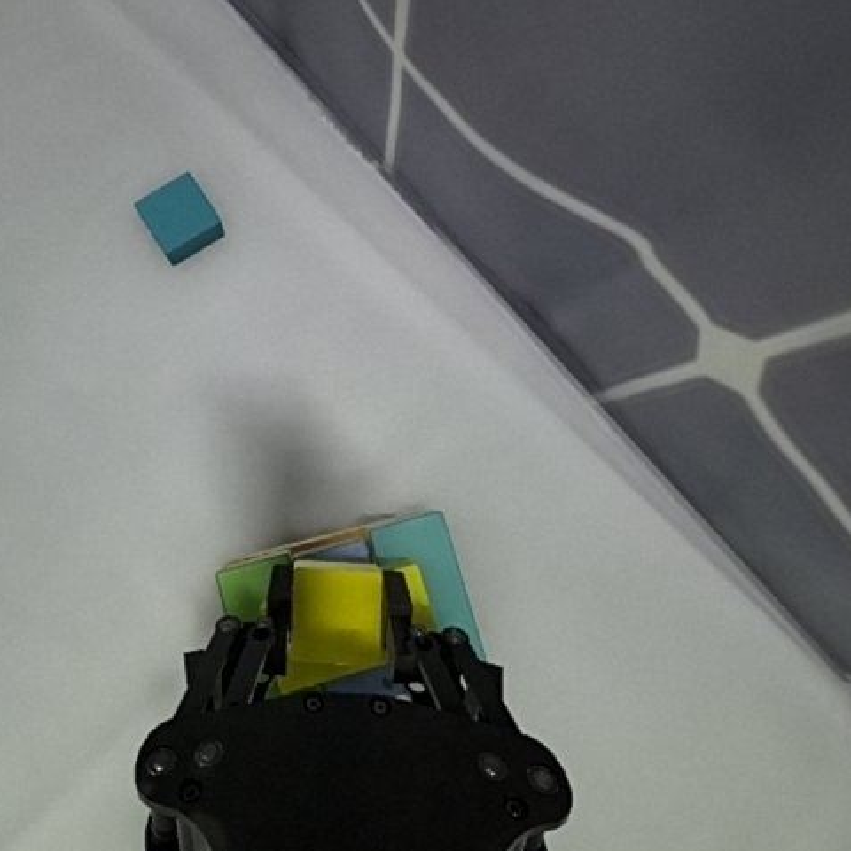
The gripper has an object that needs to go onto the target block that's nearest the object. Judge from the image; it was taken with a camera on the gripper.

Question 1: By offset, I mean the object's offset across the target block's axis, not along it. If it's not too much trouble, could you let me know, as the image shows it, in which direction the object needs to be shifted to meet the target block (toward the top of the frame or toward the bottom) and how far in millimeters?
Toward the bottom of the frame, 8 mm
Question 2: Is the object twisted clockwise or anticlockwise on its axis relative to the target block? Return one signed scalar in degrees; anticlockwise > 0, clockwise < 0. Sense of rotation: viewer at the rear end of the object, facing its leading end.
-18.7
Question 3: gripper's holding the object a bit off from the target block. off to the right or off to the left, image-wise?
to the left
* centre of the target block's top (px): (350, 628)
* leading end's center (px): (334, 605)
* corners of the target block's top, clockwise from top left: (258, 608), (417, 562), (443, 647), (281, 695)
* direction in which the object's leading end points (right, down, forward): [0.02, 0.09, 1.00]
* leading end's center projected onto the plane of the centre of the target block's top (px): (334, 603)
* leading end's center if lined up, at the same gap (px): (350, 630)
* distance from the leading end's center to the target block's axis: 10 mm
